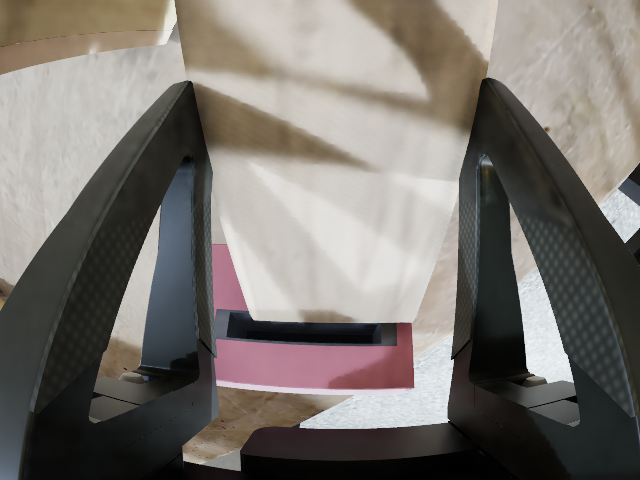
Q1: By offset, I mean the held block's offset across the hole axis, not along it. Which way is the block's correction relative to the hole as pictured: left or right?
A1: Left

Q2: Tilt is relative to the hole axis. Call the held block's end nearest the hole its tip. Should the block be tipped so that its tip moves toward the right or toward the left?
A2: Its tip should move toward the right.

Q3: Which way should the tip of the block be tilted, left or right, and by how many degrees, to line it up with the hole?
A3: Right, 4 degrees

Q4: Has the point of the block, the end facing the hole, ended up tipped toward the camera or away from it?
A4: Toward the camera

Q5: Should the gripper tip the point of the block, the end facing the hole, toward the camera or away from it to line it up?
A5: Away from it
